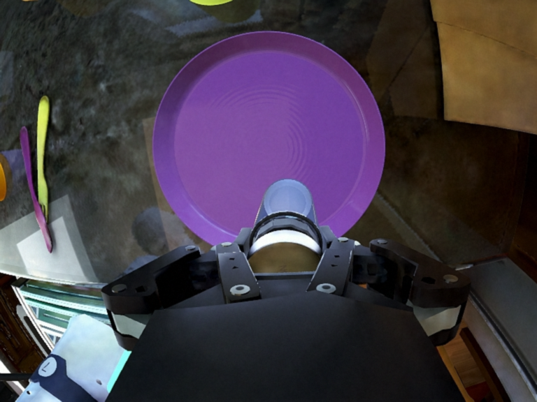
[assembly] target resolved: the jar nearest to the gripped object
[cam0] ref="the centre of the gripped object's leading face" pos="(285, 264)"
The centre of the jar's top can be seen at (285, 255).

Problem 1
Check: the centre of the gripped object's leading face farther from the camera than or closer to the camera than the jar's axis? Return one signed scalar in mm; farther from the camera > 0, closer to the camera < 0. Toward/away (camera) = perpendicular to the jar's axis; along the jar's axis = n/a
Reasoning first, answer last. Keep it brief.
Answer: Leading end at (285, 264), jar at (285, 255)
Gap along the axis ≈ 1.5 mm
Pushed straight on, it lands at (285, 263)
Its miss has a component of 8.4 px farther from the camera
Scale that way ≈ 1.52 px/mm
Offset = 8.4 / 1.52 = 5.5 mm
=> +5.5
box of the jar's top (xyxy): [252, 224, 319, 281]
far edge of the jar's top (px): (284, 282)
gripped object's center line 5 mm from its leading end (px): (285, 269)
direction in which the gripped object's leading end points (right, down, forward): [0.06, -0.33, 0.94]
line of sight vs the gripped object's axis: 33 deg
